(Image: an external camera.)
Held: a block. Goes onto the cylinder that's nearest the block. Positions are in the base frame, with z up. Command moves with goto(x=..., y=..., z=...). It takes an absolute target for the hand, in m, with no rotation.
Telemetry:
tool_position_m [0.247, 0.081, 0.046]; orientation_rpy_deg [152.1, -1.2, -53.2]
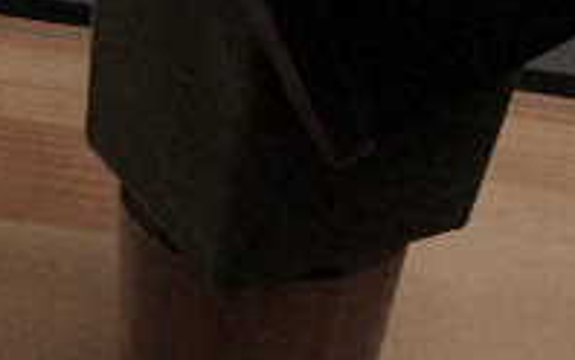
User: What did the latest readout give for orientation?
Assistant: [152.1, -1.2, -53.2]
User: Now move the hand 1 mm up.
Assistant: goto(x=0.247, y=0.081, z=0.047)
